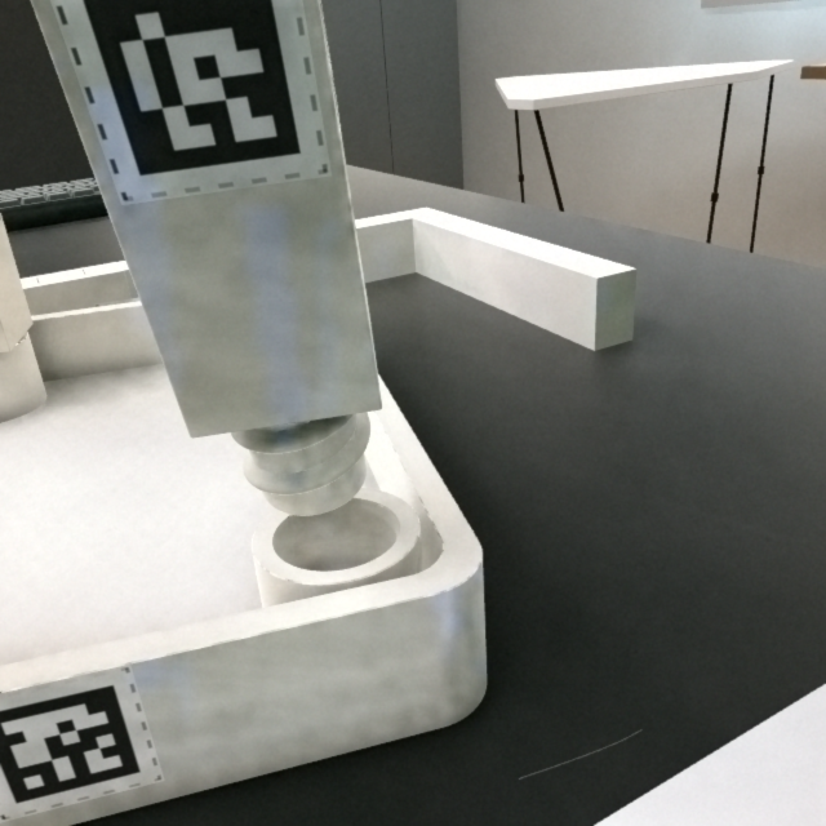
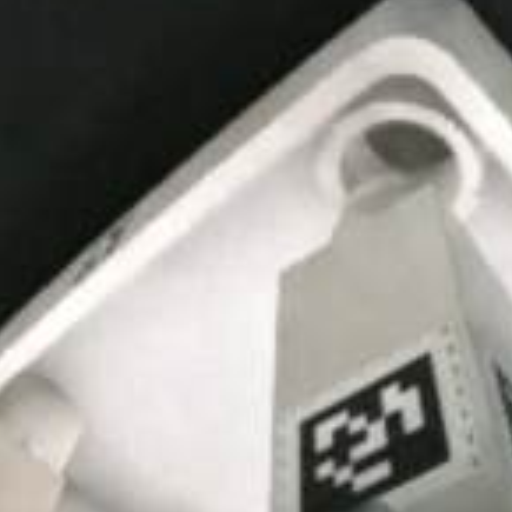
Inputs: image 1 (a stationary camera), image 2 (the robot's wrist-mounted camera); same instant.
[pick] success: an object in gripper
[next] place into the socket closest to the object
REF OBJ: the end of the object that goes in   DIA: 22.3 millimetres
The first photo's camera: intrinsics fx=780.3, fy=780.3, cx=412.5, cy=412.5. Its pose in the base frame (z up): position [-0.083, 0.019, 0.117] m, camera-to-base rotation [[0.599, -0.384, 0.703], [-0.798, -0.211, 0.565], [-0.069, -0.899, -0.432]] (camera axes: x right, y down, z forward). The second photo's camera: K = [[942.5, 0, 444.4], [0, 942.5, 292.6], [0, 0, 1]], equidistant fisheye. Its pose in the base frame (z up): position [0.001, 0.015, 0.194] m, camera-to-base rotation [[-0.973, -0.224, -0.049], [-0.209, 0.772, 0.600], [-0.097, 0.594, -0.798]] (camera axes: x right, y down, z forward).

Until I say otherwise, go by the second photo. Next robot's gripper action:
Tilt the object's tail end 11° to the left and 7° further from the camera, pivoting on its leading end. Move the object 3 mm nearer to the camera. Then push it straight in.
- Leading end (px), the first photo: (314, 480)
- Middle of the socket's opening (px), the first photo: (335, 531)
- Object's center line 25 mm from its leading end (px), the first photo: (288, 373)
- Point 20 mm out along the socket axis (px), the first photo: (323, 440)
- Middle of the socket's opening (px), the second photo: (400, 175)
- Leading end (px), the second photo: (391, 218)
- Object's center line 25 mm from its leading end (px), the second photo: (401, 288)
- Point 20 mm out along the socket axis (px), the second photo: (385, 229)
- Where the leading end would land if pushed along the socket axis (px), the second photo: (398, 190)
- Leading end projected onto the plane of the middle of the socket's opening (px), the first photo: (321, 527)
